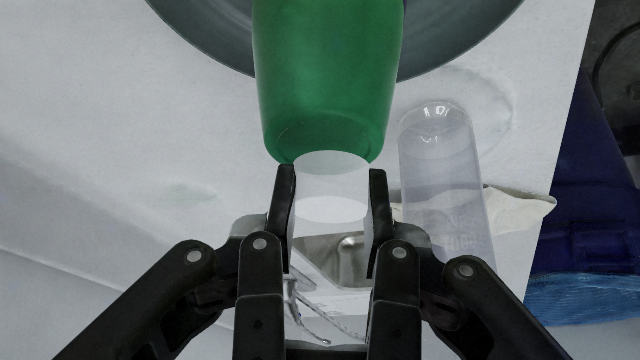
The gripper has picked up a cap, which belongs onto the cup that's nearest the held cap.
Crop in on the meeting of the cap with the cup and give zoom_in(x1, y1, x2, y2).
zoom_in(220, 10, 470, 260)
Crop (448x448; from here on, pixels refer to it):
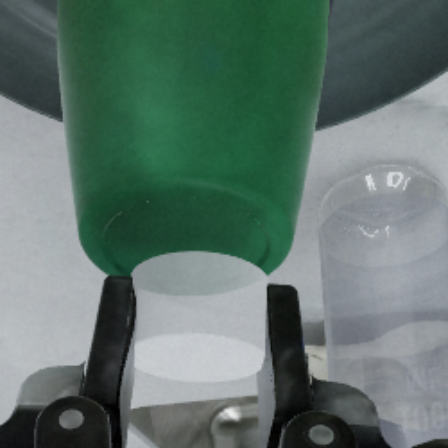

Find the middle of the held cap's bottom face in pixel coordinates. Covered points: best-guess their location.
[199, 282]

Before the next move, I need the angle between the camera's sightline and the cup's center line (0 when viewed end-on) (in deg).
57.2

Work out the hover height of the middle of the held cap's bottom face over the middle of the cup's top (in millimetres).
17.5

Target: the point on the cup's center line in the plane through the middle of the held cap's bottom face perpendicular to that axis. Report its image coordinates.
[183, 309]

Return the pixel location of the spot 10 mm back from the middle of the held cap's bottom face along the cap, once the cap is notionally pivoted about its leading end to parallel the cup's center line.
[198, 324]

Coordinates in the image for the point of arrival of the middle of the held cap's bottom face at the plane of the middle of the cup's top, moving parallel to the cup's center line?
[200, 215]

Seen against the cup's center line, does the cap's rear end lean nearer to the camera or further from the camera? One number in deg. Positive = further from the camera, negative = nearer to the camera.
5.4

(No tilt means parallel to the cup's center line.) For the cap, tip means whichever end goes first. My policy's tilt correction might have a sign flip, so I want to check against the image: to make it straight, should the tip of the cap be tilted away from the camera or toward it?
The tip should be tilted away from the camera.

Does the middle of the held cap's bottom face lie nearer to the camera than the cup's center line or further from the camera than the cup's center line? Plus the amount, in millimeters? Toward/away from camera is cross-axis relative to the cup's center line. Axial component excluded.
12.3 mm nearer

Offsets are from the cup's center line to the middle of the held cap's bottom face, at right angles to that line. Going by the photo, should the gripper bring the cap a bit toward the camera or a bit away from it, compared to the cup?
A bit away from the camera, 12.3 mm.
